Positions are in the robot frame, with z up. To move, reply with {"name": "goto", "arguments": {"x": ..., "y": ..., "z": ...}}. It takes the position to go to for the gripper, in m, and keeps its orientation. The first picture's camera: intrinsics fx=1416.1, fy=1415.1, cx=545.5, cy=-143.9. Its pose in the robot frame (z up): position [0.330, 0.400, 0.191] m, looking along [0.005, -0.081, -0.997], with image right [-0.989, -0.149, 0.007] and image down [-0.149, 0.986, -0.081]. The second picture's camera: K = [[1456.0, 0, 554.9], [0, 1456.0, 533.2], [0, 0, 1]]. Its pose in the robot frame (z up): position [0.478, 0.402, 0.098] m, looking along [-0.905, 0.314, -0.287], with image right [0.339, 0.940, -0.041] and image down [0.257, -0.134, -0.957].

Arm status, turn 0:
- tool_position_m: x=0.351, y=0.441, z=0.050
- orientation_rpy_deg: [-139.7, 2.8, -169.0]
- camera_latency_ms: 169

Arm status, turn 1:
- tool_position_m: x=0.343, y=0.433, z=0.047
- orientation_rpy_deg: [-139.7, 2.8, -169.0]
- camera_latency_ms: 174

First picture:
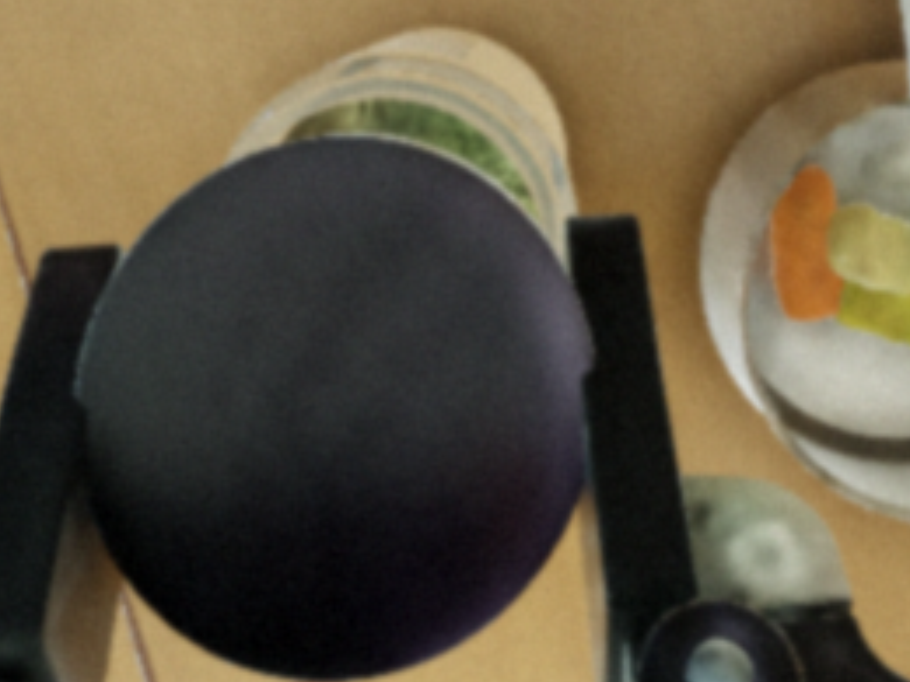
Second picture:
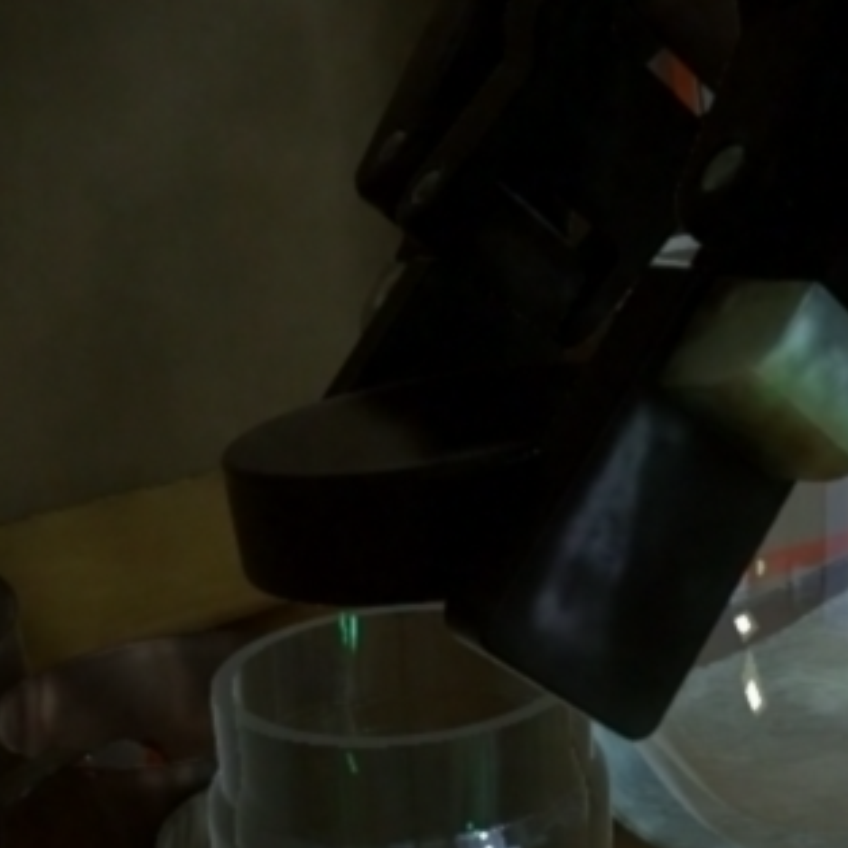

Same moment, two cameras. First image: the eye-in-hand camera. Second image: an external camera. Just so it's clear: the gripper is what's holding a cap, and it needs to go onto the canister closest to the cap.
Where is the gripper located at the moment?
x=0.343, y=0.433, z=0.047
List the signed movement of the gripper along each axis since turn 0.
x=-0.008, y=-0.008, z=-0.003
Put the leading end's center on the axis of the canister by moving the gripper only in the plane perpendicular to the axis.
{"name": "goto", "arguments": {"x": 0.343, "y": 0.426, "z": 0.047}}
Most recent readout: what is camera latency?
174 ms
